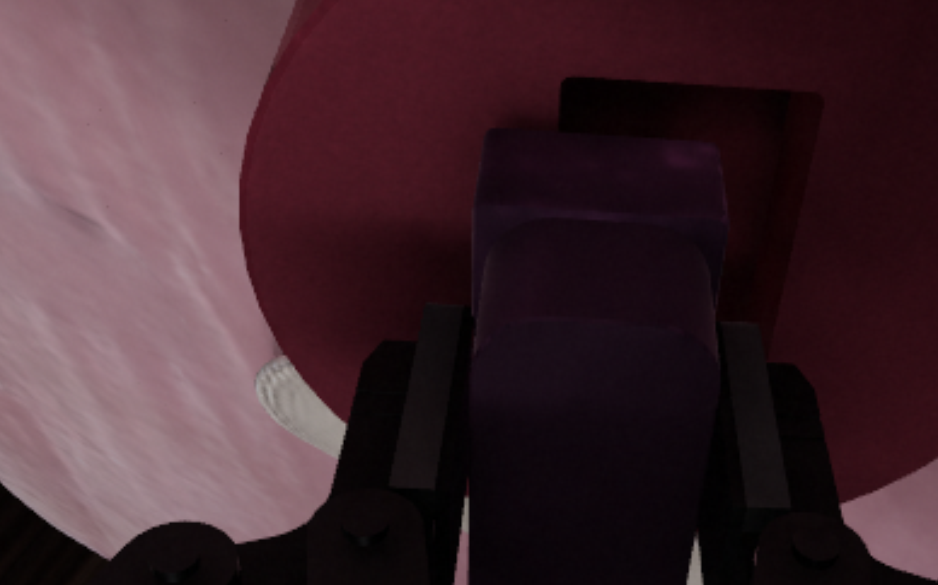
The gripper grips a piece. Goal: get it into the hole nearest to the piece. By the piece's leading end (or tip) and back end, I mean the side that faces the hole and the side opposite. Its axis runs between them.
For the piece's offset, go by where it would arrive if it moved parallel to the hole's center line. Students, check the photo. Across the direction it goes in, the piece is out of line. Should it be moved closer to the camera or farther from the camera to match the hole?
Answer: Closer

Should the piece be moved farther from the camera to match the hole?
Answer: No

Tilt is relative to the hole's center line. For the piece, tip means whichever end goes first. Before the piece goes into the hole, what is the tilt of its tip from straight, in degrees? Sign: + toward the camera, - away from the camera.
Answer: -6°

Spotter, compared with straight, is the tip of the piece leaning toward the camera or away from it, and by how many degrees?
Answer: Away from the camera, 6°

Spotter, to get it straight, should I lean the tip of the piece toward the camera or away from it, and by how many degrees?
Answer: Toward the camera, 6°

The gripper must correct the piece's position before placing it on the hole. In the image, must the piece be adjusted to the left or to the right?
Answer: To the right
